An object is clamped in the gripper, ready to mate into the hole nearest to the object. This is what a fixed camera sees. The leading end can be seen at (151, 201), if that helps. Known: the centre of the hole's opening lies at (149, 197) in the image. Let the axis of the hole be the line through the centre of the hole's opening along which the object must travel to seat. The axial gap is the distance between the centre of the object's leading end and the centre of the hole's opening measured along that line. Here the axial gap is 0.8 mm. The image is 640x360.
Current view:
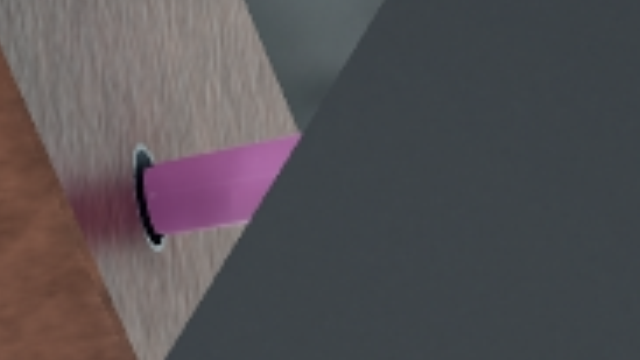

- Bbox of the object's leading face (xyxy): [142, 165, 160, 236]
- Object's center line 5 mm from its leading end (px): (217, 189)
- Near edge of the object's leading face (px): (145, 202)
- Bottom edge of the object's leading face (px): (158, 237)
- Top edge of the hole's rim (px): (140, 149)
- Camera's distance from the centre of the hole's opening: 76.9 cm
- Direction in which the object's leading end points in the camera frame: [-0.97, 0.18, 0.18]
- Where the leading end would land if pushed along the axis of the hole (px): (140, 203)
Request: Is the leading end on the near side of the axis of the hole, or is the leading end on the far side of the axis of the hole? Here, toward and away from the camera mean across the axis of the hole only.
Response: Near side
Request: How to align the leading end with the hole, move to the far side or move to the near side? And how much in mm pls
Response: Far side, 3 mm
